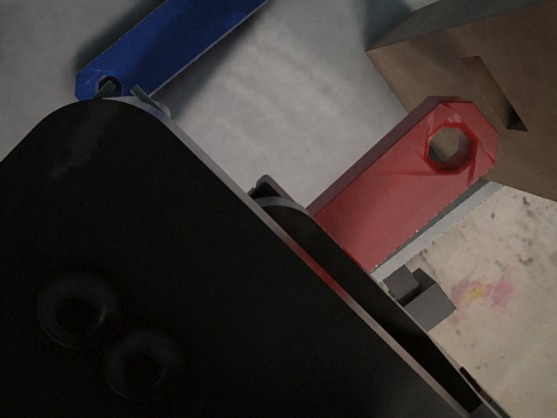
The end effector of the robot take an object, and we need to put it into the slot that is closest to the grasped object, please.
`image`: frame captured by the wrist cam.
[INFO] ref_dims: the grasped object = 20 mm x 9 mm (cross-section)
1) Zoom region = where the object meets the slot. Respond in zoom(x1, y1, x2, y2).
zoom(217, 0, 557, 340)
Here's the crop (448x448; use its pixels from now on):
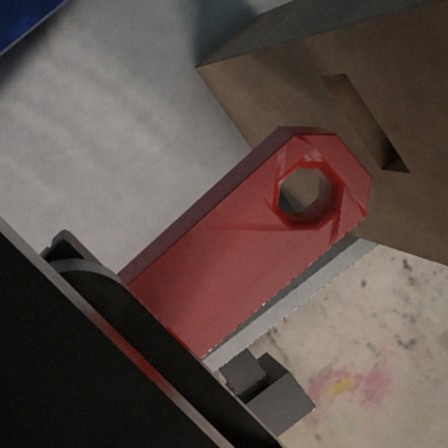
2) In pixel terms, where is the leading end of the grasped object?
(344, 151)
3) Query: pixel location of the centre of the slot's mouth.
(364, 124)
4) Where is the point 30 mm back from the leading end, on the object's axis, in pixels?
(213, 267)
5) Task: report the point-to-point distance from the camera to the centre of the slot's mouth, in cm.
14.7 cm
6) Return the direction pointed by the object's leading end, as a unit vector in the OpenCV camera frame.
[0.72, -0.67, -0.19]
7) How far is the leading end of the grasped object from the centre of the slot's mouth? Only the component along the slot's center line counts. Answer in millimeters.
8 mm
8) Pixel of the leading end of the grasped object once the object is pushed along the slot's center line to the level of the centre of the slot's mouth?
(379, 123)
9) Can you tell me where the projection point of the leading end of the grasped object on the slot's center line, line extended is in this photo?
(330, 150)
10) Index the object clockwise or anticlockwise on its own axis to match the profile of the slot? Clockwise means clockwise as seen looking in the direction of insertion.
Anticlockwise
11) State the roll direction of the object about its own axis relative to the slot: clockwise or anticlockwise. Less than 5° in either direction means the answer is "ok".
ok
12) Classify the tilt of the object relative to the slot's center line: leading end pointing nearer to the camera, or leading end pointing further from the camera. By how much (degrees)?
Nearer, 9°
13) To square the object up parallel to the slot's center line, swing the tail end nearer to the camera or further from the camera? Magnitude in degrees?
Nearer, 9°
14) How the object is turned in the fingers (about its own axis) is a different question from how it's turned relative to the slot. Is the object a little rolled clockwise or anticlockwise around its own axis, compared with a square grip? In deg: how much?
Clockwise, 3°
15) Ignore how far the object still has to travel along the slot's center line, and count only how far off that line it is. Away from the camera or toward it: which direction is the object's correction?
Away from the camera.
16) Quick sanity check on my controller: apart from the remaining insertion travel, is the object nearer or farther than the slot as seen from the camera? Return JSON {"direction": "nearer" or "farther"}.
{"direction": "nearer"}
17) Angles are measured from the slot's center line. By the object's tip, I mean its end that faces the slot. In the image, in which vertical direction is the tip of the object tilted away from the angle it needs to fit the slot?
Up
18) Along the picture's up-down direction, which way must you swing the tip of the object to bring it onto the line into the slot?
Downward
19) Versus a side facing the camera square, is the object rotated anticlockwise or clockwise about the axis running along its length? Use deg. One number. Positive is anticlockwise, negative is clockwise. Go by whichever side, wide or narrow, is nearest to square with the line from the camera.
-22
